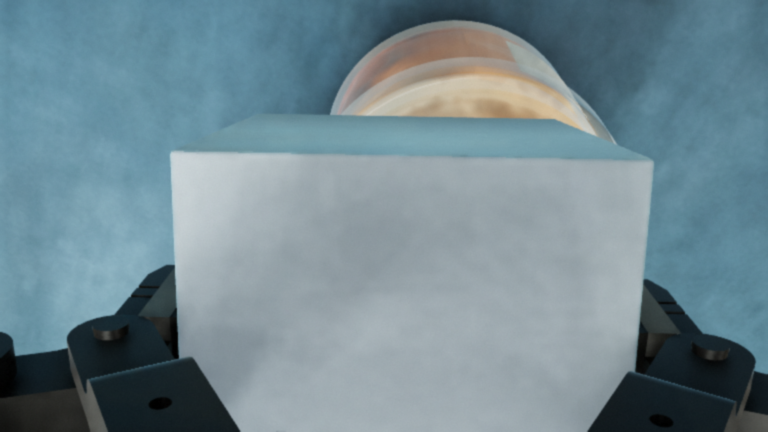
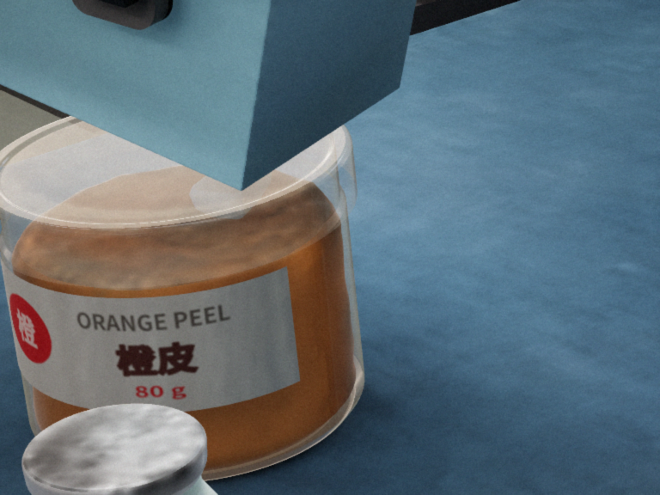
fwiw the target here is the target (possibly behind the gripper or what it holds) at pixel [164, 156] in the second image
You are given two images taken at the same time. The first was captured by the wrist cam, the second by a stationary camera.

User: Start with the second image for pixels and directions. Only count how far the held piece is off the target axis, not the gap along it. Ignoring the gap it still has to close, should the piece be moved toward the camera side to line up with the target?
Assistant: Yes
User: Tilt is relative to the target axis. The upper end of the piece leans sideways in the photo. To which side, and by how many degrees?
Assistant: Right, 14°
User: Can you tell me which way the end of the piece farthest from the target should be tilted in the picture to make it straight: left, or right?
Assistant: Left
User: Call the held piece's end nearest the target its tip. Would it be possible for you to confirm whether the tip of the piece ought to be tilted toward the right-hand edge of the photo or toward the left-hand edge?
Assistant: It ought to be tilted toward the right-hand edge.
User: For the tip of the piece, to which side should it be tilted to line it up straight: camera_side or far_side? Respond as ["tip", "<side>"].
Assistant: ["tip", "camera_side"]
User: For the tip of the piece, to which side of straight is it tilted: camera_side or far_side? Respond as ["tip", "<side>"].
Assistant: ["tip", "far_side"]
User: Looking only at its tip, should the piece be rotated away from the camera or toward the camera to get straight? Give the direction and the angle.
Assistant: Toward the camera, 9°
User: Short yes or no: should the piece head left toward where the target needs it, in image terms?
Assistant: Yes
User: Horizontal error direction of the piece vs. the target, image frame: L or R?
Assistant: R
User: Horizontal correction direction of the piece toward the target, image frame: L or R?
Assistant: L
